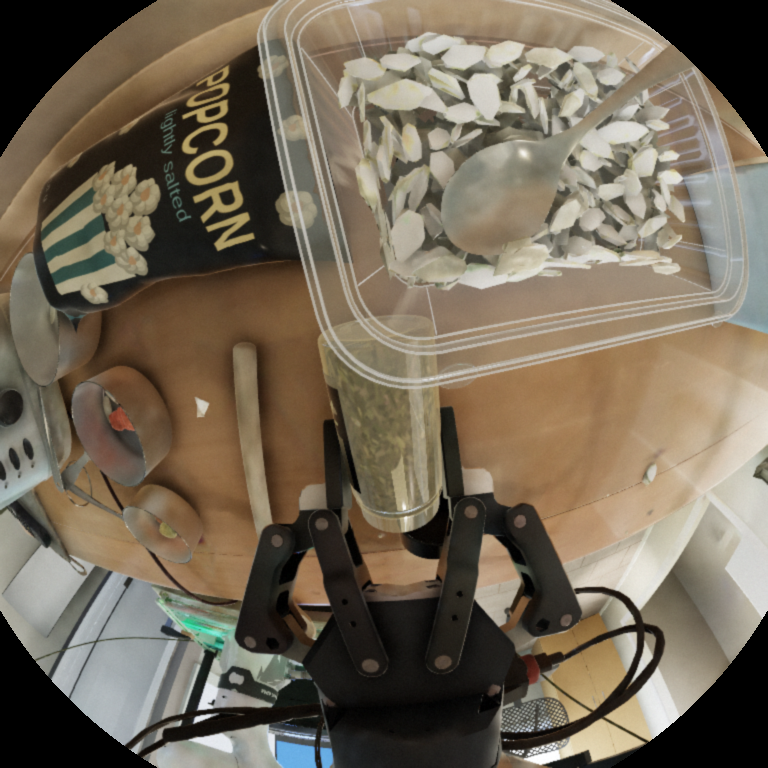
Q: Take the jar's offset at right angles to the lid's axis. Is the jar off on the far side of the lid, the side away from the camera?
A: No
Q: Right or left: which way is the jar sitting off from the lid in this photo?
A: left
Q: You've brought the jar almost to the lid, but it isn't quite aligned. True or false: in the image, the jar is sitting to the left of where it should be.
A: True
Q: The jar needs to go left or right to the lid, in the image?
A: Right
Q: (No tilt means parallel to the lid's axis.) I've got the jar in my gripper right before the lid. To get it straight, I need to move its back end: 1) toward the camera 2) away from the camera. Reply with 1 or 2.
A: 2
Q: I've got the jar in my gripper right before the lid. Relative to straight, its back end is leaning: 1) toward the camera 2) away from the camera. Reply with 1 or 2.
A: 1
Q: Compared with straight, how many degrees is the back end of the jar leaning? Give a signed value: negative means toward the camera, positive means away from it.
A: -4°
